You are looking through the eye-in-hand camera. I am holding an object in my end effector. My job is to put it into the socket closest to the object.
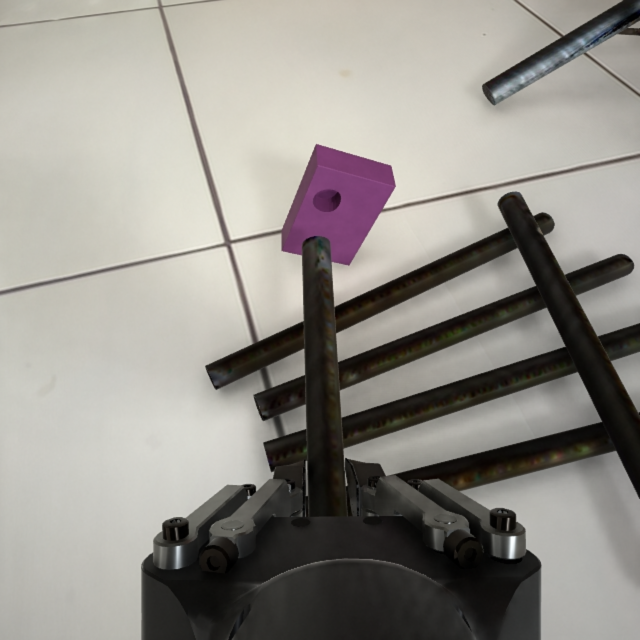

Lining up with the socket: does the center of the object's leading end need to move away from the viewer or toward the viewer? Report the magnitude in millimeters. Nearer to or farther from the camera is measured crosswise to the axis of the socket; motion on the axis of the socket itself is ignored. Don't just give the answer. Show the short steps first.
Leading end at (316, 245), socket at (327, 200)
Gap along the axis ≈ 35.4 mm
Pushed straight in, it lands at (314, 207)
Its miss has a component of 5.4 px away from the viewer
Scale that way ≈ 1.2 px/mm
Offset = 5.4 / 1.2 = 4.5 mm
Final answer: 4.5 mm toward
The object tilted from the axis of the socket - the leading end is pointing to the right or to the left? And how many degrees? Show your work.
Leading end at (316, 245)
50 mm back along its center line: (319, 313)
If it were straight, that would be at (320, 310)
The difference has a component of 1.2 px to the left
At about 1.8 px/mm, that's 1.2 / 1.8 = 0.7 mm
Its rear end leans asin(0.7 / 50) = 1° that way, so its leading end points to the right
Final answer: 1° right
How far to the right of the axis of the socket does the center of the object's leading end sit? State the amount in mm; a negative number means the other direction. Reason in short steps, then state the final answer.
Leading end at (316, 245), socket at (327, 200)
Gap along the axis ≈ 35.4 mm
Pushed straight in, it lands at (314, 207)
Its miss has a component of 13.7 px to the left
Scale that way ≈ 1.53 px/mm
Offset = 13.7 / 1.53 = 9.0 mm
Final answer: -9.0
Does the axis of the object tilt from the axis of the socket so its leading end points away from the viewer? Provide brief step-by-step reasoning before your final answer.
Leading end at (316, 245)
50 mm back along its center line: (319, 313)
If it were straight, that would be at (320, 310)
The difference has a component of 2.9 px away from the viewer
At about 1.09 px/mm, that's 2.9 / 1.09 = 2.7 mm
Its rear end leans asin(2.7 / 50) = 3° that way, so its leading end points toward the viewer
Final answer: no
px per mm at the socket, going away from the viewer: 1.2
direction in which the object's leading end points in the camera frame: [-0.04, -0.84, 0.55]
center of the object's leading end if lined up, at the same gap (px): (330, 239)
